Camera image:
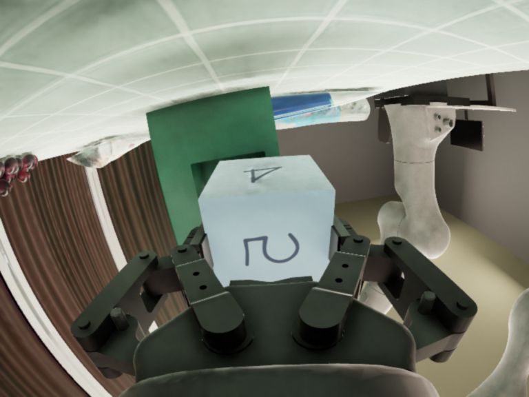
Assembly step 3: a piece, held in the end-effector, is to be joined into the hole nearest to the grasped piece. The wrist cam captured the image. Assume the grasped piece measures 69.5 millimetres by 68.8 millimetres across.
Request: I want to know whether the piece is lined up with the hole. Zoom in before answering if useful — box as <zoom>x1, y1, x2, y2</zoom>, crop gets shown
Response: <zoom>200, 60, 420, 280</zoom>
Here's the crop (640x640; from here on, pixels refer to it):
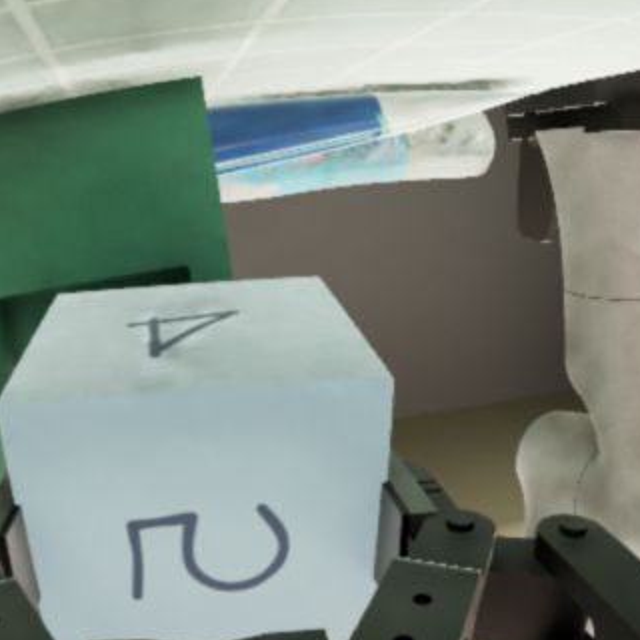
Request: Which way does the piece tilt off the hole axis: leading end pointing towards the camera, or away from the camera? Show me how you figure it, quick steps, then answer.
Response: Leading end at [196, 403]
50 mm back along its center line: [202, 500]
If it were straight, that would be at [201, 473]
The difference has a component of 27.3 px away from the camera
At about 4.32 px/mm, that's 27.3 / 4.32 = 6.3 mm
Its back end leans asin(6.3 / 50) = 7° that way, so its leading end points towards the camera
So: Towards
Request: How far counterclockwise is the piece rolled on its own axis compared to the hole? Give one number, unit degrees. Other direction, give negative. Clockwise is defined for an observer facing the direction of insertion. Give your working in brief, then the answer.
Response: Across its leading end, its midline runs from [72, 411] to [319, 394]
Matched to the hole, that would run from [74, 421] to [319, 385]
So it's rolled about 5° clockwise
So: -5
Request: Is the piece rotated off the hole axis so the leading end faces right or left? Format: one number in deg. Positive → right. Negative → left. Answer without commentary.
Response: -1
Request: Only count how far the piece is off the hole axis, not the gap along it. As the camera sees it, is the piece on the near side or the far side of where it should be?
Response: the near side
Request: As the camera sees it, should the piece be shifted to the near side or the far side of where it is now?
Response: the far side
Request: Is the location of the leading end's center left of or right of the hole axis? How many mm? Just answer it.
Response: Right, 29.8 mm
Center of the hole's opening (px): [97, 389]
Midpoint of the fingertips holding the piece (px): [202, 494]
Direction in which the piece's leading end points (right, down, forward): [-0.01, -0.41, 0.91]
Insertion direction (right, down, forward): [-0.01, -0.29, 0.96]
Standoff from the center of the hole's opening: 32.7 mm
